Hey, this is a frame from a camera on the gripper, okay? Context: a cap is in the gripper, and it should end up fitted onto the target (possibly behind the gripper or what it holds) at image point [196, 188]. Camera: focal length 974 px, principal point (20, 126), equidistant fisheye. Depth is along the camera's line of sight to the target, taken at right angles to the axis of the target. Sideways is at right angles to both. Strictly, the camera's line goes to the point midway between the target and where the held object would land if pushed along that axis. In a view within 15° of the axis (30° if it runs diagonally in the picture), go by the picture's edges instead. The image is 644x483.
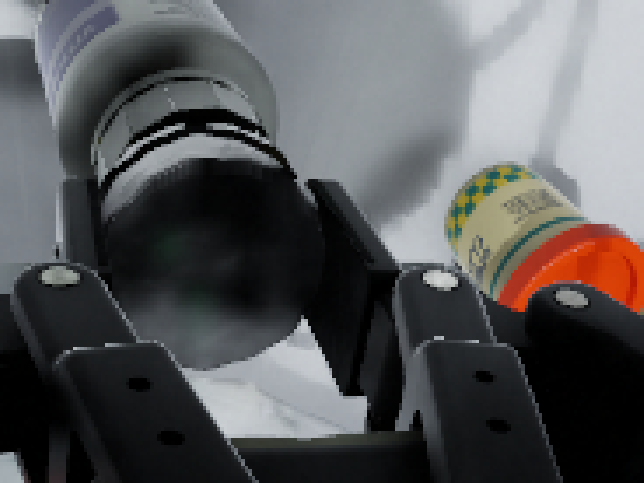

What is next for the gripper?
Swing the cap's tail end 11° away from the camera, pivoting on its leading end. Move the cap 2.7 mm right. Then push it straight on.

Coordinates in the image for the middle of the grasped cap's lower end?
(198, 231)

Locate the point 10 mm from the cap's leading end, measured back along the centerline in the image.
(208, 255)

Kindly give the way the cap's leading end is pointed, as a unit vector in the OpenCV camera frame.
[0.00, -0.29, 0.96]

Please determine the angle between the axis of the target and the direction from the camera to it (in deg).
34°

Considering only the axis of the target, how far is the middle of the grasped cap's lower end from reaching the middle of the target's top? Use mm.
13.1 mm

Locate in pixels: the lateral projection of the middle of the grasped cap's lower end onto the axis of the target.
(213, 226)

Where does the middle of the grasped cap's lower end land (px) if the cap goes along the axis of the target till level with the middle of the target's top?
(182, 193)

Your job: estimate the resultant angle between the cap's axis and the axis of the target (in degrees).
11°
